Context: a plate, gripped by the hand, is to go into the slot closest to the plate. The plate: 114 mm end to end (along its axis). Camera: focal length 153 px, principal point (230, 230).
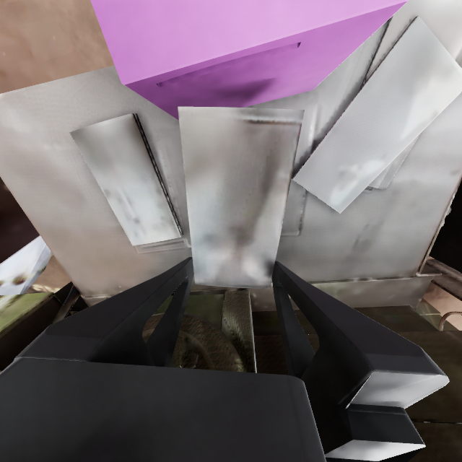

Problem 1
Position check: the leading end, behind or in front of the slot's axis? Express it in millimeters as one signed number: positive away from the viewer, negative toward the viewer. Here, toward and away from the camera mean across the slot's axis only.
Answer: 4.0
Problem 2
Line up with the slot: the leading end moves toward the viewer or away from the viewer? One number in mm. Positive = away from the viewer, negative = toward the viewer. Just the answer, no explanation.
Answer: -4.0
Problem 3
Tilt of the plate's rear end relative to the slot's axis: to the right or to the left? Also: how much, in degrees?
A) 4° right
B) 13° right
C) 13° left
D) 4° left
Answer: C
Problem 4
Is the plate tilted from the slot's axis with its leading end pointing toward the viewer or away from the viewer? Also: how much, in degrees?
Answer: 0°
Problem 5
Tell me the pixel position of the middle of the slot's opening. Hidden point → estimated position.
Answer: (224, 65)
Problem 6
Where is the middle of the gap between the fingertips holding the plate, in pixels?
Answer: (233, 265)
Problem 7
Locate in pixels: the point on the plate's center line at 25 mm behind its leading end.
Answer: (237, 165)
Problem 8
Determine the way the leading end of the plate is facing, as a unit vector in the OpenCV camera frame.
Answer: [0.03, -0.90, -0.44]
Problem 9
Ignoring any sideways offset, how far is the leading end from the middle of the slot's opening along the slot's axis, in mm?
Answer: 14.8 mm
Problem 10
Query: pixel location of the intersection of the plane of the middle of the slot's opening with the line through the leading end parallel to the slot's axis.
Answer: (234, 67)
